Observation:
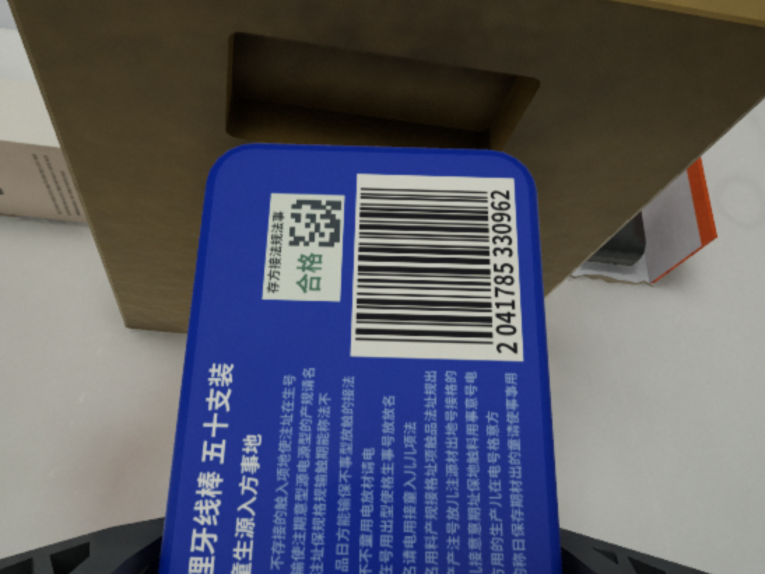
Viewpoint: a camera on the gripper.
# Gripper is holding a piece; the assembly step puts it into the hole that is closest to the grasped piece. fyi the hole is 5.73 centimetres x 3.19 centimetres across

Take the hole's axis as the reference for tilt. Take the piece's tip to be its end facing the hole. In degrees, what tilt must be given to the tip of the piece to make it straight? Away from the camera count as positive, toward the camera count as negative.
+5°
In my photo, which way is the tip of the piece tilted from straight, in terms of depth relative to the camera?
Toward the camera
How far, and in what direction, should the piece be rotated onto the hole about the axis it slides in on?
10 degrees clockwise
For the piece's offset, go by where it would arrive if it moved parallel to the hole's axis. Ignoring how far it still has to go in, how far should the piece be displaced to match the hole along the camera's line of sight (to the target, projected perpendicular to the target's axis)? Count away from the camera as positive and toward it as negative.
-3.5 mm
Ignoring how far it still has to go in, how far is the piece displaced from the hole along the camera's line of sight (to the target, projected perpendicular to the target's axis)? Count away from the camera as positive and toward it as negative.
+3.5 mm
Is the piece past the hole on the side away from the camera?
Yes
